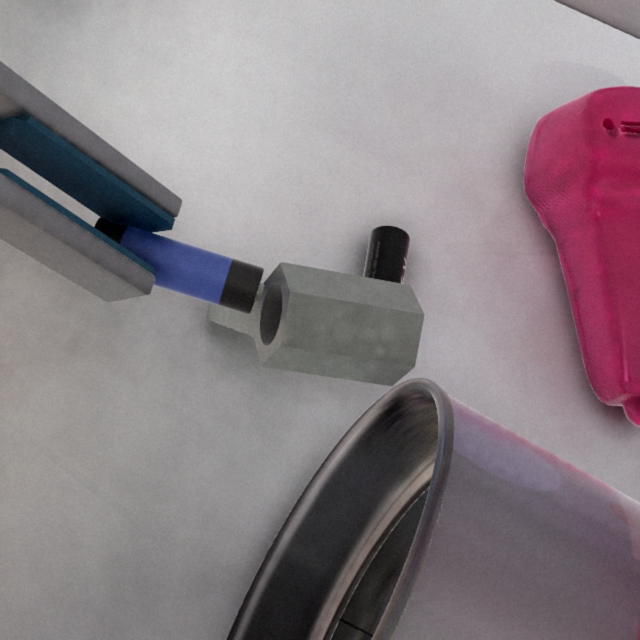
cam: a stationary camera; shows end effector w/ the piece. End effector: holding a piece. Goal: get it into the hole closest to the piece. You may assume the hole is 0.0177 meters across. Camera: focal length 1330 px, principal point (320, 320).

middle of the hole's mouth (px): (270, 314)
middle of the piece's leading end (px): (262, 293)
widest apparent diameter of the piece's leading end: 47 px
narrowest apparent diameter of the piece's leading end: 1 px
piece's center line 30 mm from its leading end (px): (161, 261)
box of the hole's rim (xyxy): [260, 283, 282, 345]
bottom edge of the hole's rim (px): (265, 345)
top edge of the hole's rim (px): (276, 283)
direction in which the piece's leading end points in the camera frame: [0.95, 0.30, 0.04]
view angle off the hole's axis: 71 deg
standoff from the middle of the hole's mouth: 1.5 mm
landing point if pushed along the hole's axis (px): (266, 293)
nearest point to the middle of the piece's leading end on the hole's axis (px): (266, 313)
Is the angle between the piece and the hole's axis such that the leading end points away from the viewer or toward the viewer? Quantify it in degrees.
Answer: toward, 18 deg
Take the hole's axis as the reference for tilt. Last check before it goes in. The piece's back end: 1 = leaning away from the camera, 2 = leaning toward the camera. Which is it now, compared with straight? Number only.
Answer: 1
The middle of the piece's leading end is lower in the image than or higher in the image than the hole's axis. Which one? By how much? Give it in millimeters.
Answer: higher, 5.6 mm
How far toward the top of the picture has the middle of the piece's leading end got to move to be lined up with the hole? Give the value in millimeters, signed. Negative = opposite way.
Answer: -5.6
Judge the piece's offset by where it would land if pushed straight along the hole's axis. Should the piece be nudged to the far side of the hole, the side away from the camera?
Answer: No
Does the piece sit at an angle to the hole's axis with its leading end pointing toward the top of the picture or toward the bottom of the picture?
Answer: down
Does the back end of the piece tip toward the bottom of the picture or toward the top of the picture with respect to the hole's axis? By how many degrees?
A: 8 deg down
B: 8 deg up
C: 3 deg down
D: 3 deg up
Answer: B
